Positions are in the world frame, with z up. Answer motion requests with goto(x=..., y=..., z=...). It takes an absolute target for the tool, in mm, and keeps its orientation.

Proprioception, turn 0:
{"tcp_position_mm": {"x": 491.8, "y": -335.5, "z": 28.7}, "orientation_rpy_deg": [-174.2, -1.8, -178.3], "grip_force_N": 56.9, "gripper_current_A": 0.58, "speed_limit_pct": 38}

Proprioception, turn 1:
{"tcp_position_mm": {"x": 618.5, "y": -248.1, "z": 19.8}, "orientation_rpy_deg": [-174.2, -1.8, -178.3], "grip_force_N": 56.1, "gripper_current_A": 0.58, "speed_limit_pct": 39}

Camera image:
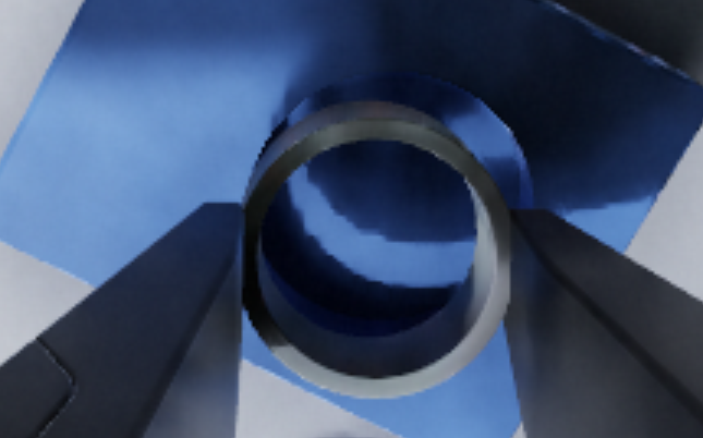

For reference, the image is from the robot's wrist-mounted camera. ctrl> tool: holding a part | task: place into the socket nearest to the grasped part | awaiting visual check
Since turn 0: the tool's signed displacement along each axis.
{"x": 126.7, "y": 87.4, "z": -8.9}

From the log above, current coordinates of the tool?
{"x": 618.5, "y": -248.1, "z": 19.8}
